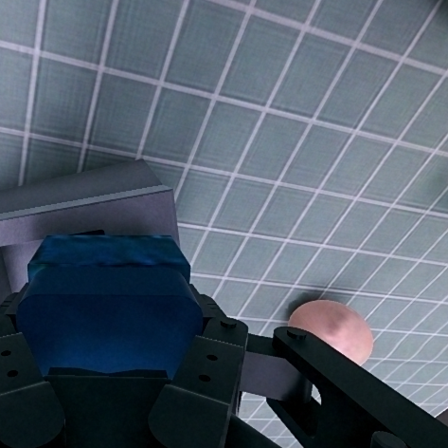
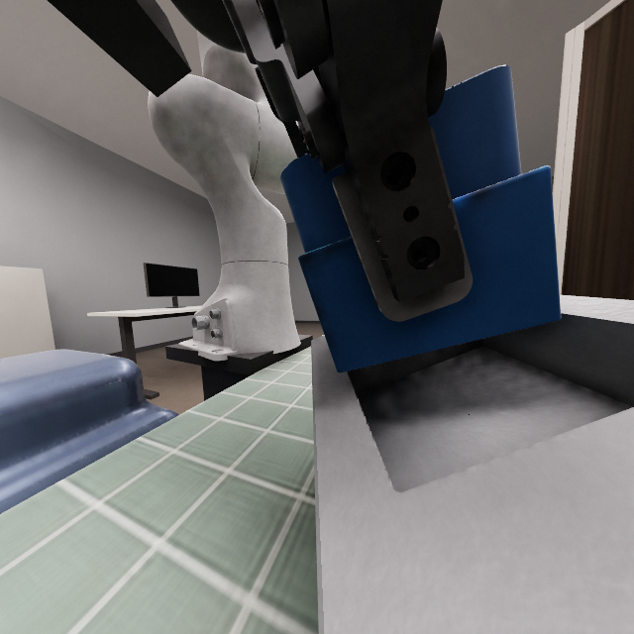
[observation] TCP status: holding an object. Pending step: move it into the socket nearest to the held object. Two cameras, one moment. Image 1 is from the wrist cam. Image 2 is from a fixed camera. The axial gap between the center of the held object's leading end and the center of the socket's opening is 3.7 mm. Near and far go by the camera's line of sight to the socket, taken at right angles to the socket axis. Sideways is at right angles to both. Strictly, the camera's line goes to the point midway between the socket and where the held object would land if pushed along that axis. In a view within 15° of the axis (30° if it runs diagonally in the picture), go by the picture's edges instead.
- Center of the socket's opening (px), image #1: (55, 295)
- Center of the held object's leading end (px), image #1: (107, 292)
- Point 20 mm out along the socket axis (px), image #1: (49, 312)
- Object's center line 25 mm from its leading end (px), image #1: (107, 318)
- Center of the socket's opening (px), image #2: (450, 351)
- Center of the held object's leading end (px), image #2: (407, 319)
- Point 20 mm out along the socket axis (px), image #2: (432, 290)
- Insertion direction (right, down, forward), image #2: [0.38, 0.90, 0.19]
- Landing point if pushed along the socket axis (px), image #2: (409, 327)
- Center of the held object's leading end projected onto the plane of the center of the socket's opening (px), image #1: (107, 289)
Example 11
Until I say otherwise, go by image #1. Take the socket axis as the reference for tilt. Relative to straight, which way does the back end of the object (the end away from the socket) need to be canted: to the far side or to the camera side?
Camera side
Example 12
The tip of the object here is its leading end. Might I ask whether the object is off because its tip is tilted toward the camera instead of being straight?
Yes
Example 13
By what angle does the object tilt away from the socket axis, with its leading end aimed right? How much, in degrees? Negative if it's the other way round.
0
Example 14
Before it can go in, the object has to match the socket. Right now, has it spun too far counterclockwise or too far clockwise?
clockwise
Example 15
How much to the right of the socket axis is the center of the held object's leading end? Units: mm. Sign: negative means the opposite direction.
27
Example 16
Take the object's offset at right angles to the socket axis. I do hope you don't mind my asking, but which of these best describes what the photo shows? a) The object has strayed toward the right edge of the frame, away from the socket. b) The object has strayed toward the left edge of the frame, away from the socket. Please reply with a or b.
a
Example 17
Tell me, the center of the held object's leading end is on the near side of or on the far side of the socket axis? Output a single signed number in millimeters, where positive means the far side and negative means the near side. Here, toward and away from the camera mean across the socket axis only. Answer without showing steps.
-9
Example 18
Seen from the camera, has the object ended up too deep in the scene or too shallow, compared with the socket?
Too shallow
